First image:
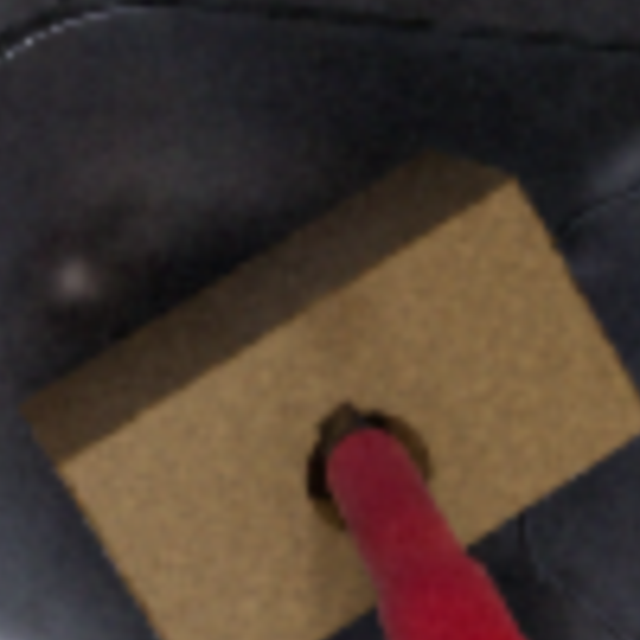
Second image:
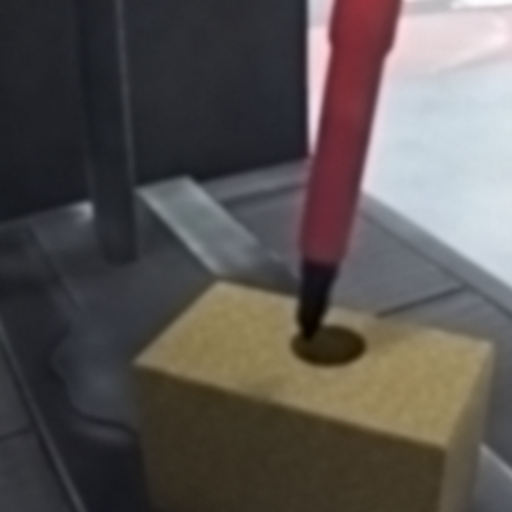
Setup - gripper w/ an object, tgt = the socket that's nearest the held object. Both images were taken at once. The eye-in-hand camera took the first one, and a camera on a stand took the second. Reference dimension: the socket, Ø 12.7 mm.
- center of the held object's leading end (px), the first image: [337, 412]
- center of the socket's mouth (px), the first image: [369, 475]
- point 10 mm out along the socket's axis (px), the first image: [395, 496]
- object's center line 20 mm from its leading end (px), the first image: [374, 486]
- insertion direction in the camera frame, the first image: [-0.19, -0.05, 0.98]
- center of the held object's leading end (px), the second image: [307, 340]
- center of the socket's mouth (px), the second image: [328, 345]
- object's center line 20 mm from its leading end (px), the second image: [329, 221]
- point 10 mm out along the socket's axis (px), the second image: [328, 292]
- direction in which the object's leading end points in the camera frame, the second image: [-0.16, 0.85, 0.51]
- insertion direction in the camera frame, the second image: [-0.01, 0.84, 0.54]
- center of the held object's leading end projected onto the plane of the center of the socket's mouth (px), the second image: [307, 374]
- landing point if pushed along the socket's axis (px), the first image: [322, 400]

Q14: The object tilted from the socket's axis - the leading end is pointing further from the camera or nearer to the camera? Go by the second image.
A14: nearer

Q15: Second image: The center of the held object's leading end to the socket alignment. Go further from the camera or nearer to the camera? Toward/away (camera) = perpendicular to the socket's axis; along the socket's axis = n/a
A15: further
